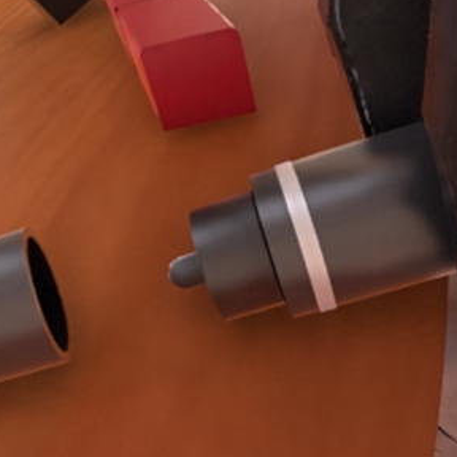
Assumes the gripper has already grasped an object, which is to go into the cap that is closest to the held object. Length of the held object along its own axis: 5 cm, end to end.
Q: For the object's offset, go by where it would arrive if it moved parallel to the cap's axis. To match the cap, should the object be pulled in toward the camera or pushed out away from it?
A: Pulled in
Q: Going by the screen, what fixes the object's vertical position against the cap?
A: Bring it higher
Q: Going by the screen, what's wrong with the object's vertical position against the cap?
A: It's low
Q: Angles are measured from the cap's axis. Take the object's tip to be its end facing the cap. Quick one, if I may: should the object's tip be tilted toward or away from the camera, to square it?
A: Toward
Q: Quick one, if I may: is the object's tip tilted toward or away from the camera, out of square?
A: Away
